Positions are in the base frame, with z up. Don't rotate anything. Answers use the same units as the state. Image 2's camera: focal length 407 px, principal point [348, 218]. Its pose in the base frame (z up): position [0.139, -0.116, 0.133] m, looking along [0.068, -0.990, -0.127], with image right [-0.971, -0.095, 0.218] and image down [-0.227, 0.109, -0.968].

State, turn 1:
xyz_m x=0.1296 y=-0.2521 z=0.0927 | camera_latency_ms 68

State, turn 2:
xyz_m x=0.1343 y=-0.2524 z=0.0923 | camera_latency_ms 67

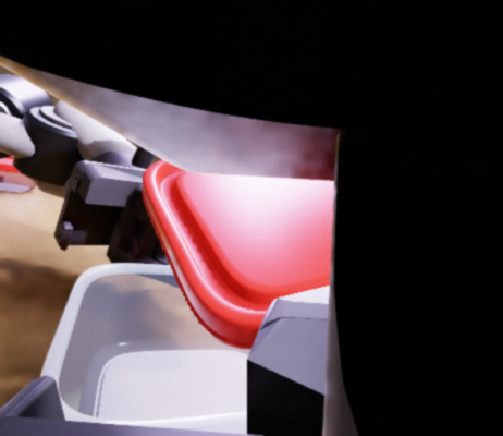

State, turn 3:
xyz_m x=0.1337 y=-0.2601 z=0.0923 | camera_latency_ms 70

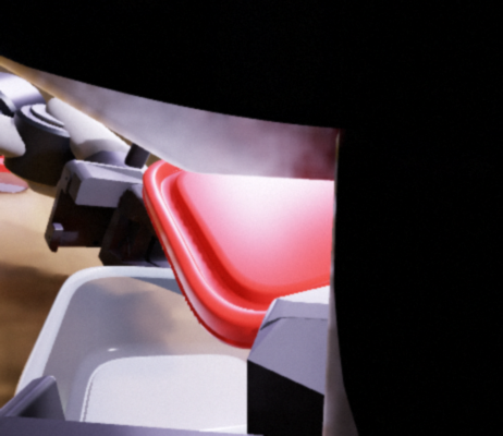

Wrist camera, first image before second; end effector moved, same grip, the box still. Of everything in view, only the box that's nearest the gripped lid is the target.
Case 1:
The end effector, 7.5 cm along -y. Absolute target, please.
x=0.1337 y=-0.3351 z=0.0923

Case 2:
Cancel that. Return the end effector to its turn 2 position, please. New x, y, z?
x=0.1343 y=-0.2524 z=0.0923
